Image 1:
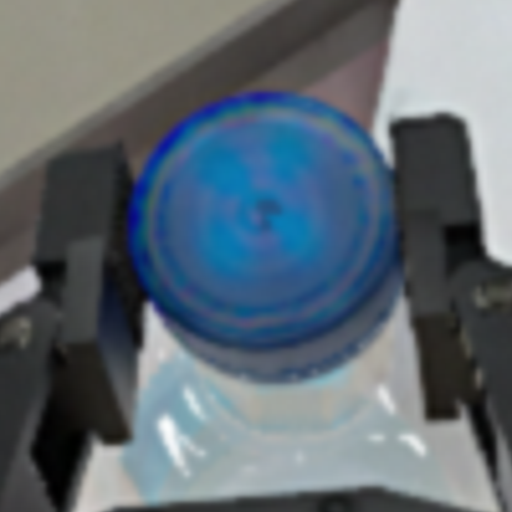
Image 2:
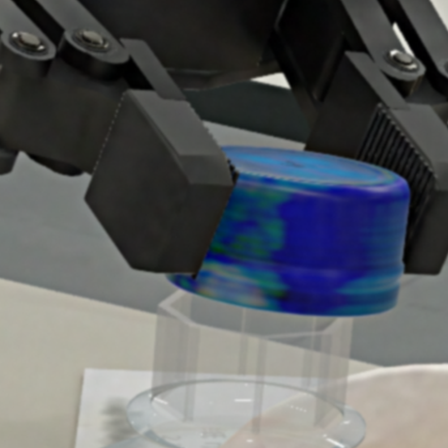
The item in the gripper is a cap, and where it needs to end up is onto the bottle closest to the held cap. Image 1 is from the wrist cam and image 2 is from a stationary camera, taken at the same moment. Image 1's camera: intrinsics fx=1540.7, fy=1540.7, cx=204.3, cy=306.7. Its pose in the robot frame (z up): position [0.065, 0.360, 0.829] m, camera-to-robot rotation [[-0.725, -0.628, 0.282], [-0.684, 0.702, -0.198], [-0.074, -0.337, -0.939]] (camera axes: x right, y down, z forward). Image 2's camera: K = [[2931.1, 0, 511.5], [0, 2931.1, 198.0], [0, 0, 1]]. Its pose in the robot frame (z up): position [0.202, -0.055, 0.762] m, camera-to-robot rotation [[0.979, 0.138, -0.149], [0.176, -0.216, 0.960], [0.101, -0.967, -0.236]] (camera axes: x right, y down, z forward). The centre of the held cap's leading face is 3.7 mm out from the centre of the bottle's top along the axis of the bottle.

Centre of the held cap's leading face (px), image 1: (277, 261)
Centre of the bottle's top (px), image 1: (290, 298)
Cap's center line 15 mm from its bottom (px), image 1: (263, 219)
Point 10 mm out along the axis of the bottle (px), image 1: (288, 269)
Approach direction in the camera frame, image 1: [0.07, 0.34, 0.94]
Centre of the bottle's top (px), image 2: (256, 309)
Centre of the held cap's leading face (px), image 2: (280, 290)
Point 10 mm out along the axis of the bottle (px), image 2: (262, 238)
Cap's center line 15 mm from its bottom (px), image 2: (295, 180)
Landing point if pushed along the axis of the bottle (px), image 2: (278, 316)
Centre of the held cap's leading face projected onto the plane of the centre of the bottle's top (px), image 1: (278, 271)
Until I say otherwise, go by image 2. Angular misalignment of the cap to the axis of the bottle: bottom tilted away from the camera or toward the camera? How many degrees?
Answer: Toward, 5°
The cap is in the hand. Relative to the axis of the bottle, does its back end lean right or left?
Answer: Right
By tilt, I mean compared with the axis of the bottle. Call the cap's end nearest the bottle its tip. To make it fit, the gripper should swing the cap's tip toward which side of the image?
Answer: Right
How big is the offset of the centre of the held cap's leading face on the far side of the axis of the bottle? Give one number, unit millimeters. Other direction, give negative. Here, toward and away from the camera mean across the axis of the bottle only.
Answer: -2.4
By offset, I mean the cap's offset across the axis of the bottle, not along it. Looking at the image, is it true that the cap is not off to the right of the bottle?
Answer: No
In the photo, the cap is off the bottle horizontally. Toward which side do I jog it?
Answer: The left side
